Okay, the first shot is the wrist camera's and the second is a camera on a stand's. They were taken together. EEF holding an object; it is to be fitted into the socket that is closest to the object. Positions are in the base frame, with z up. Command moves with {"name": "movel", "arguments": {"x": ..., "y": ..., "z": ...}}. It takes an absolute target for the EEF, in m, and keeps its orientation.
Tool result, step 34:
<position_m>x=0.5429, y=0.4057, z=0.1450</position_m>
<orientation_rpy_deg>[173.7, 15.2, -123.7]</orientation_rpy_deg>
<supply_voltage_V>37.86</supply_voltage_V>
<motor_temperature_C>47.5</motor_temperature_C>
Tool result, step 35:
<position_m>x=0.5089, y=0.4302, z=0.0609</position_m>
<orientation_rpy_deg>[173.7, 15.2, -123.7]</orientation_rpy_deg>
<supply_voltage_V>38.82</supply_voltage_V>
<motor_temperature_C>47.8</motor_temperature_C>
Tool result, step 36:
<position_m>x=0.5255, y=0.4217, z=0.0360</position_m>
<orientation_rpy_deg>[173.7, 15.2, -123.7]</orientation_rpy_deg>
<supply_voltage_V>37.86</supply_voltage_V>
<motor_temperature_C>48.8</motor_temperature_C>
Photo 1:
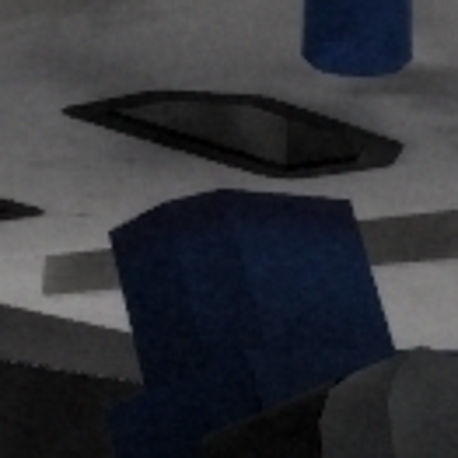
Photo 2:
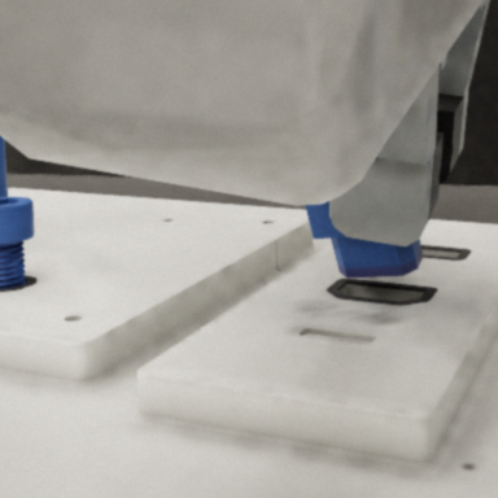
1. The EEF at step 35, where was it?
x=0.5089, y=0.4302, z=0.0609
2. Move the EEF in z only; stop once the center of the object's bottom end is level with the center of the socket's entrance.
{"name": "movel", "arguments": {"x": 0.5255, "y": 0.4217, "z": 0.0307}}
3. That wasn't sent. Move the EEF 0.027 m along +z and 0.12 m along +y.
{"name": "movel", "arguments": {"x": 0.5255, "y": 0.5417, "z": 0.0630}}
